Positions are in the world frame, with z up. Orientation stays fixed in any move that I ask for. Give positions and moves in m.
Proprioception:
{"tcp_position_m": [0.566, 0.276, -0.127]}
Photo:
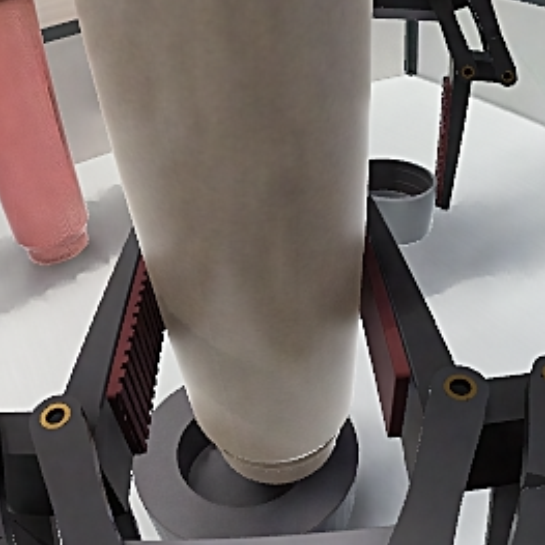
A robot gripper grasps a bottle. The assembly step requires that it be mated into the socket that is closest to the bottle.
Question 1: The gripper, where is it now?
[0.566, 0.276, -0.127]
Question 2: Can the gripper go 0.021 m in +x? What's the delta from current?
[0.021, 0.000, 0.000]
